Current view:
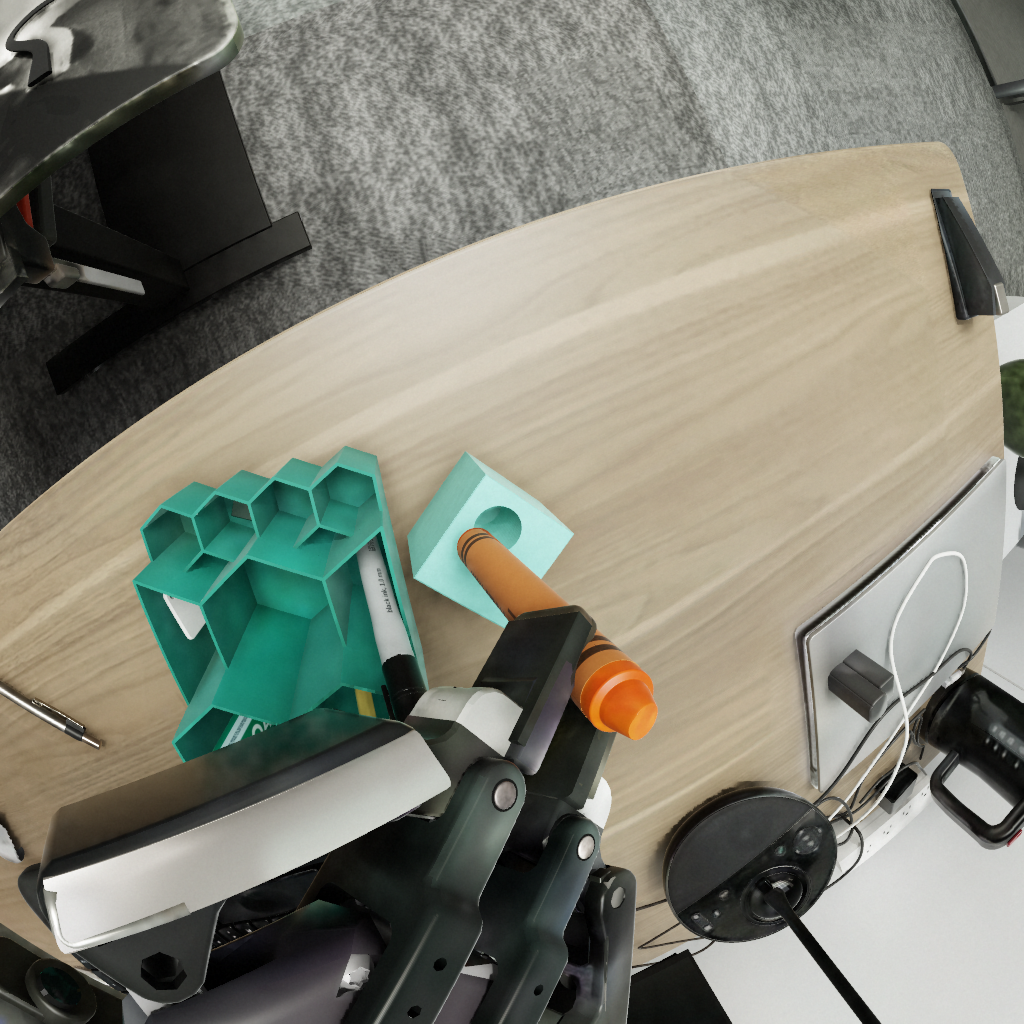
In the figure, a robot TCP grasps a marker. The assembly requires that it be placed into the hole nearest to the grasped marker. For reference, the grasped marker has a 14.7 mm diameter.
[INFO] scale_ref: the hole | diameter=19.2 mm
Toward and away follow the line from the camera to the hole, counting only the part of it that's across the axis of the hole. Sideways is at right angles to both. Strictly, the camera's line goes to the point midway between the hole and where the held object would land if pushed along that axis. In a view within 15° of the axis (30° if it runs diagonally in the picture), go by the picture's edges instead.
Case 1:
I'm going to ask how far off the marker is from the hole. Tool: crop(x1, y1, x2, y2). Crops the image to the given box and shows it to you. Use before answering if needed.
crop(380, 470, 570, 660)
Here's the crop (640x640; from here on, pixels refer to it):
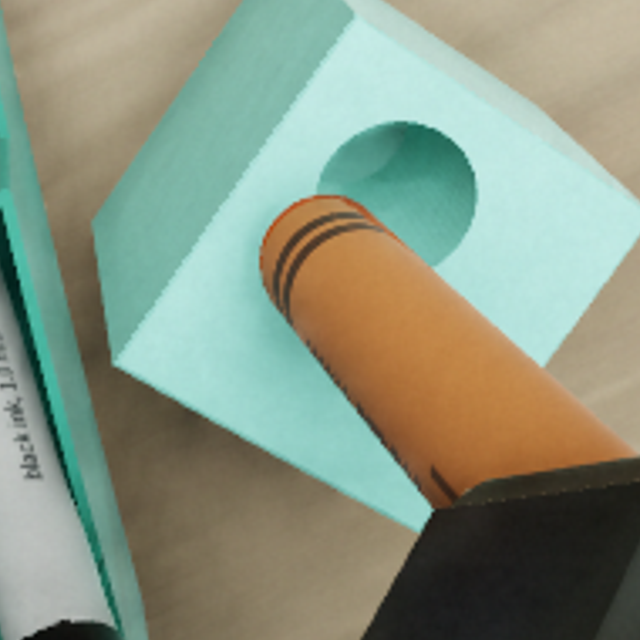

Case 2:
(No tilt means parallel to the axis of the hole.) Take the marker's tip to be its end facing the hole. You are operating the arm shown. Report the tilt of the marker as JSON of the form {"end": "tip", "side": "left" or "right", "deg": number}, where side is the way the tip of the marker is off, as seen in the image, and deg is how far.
{"end": "tip", "side": "left", "deg": 6}

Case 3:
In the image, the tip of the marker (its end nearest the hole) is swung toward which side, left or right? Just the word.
left

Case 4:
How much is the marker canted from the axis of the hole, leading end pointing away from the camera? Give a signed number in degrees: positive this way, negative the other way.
0
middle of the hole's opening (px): [396, 201]
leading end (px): [321, 255]
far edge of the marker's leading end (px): [351, 306]
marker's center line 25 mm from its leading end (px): [387, 327]
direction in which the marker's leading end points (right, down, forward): [-0.32, -0.22, 0.92]
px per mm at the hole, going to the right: 8.7
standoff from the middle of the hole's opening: 7.6 mm
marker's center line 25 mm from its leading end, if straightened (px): [364, 342]
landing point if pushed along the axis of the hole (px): [309, 233]
